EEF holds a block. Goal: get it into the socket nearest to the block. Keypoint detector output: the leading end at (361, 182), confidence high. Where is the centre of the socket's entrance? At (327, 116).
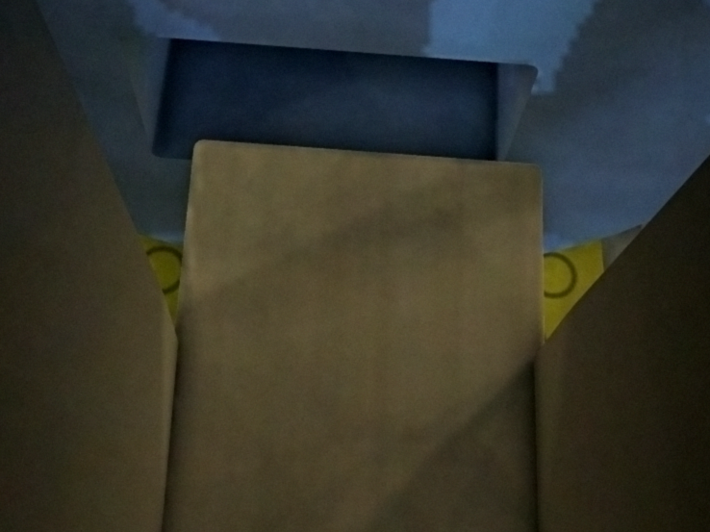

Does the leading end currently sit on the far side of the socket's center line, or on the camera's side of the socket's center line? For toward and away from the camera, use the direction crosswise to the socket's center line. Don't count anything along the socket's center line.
Camera's side
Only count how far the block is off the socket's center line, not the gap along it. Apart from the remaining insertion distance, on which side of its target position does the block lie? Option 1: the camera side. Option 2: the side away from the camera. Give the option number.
1
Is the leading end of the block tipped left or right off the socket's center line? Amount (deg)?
1 degree left
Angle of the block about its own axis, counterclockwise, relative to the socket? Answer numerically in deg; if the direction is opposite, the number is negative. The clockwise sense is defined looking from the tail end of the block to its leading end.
-3
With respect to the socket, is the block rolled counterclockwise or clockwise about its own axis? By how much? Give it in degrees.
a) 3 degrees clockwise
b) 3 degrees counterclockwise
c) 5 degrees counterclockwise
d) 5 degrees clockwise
a
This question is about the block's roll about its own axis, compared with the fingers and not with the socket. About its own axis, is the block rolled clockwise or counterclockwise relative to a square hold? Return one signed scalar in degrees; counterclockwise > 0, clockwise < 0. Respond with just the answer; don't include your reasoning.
-1
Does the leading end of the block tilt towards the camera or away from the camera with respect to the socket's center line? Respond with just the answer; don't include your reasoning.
Towards
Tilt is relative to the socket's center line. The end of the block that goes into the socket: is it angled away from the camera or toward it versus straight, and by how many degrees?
Toward the camera, 5°
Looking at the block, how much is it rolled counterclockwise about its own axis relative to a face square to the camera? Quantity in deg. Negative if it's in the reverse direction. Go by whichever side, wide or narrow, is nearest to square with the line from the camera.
-4
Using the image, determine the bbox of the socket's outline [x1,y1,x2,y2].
[117, 34, 540, 182]
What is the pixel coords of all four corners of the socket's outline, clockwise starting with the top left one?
(117, 34), (540, 65), (496, 182), (152, 157)
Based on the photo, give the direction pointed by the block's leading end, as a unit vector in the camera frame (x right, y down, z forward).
[0.05, -0.94, 0.34]
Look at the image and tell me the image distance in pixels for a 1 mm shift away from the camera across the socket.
5.9
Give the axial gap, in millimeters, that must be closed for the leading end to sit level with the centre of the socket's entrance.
6.0 mm
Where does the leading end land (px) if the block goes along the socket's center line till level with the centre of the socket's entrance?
(366, 114)
